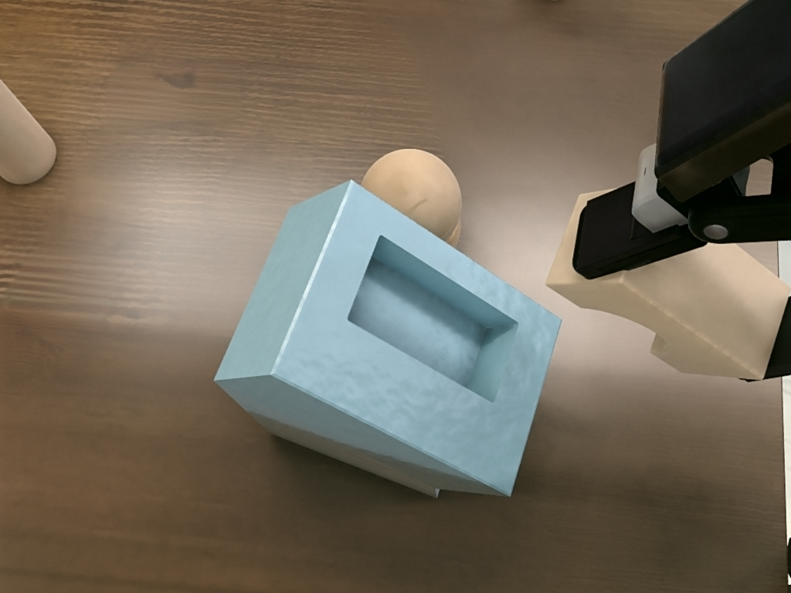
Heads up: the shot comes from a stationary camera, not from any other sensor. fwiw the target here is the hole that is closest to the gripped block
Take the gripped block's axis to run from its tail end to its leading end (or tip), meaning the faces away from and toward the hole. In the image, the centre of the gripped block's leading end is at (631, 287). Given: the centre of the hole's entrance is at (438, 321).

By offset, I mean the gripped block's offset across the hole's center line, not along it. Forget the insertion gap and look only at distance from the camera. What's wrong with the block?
Too far from the camera.
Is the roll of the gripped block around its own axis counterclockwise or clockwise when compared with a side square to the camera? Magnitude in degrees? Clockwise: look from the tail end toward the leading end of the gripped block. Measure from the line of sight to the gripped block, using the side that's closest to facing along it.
28° clockwise
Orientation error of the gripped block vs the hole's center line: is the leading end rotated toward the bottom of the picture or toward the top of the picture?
up
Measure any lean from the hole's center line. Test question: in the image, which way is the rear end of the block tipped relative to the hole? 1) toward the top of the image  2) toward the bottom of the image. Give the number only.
2
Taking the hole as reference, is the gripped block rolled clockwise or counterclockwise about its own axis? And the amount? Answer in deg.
1° counterclockwise
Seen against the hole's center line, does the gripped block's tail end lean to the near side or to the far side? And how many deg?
4° to the near side
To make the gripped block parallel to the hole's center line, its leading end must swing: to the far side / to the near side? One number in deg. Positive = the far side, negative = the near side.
-4
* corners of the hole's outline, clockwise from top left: (380, 233), (519, 323), (493, 403), (346, 319)
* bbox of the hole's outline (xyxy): [346, 233, 519, 403]
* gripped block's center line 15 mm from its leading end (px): (671, 286)
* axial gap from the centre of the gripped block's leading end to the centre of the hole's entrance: 49.8 mm
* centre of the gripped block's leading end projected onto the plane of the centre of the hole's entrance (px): (518, 305)
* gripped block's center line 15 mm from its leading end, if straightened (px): (673, 280)
